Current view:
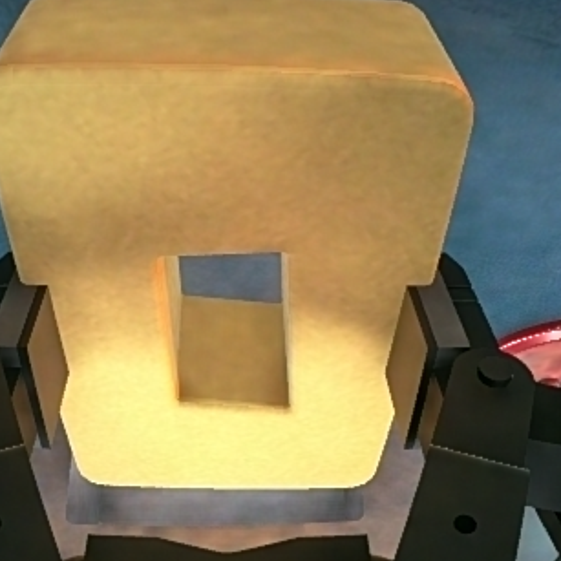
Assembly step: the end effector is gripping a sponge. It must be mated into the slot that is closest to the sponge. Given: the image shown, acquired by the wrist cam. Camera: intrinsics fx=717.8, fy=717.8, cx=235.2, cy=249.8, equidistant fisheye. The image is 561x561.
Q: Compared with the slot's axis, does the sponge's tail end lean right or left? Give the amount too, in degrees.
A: right, 6 deg

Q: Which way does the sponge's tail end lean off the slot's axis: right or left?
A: right

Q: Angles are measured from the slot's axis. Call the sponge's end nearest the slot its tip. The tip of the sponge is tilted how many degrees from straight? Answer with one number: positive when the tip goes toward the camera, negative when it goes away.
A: +7°

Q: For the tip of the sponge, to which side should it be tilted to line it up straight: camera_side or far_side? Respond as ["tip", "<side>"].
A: ["tip", "far_side"]

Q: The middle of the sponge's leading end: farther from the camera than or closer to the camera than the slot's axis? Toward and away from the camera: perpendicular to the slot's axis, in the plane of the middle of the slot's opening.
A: farther

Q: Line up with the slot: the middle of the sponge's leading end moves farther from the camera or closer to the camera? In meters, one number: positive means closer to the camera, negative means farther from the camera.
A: 0.0041

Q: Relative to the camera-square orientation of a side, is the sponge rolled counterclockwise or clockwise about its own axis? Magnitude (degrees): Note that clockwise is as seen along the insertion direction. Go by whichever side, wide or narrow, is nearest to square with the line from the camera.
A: counterclockwise, 2 deg
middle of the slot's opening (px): (213, 461)
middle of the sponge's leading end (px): (224, 436)
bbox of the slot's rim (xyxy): [64, 397, 365, 523]
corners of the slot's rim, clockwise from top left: (77, 403), (352, 397), (365, 520), (64, 523)
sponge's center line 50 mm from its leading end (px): (232, 289)
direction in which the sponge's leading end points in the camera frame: [-0.04, 0.74, 0.67]
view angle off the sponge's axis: 33 deg
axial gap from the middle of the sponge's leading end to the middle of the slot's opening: 0.0046 m
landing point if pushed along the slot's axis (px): (225, 444)
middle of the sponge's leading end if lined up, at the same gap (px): (212, 454)
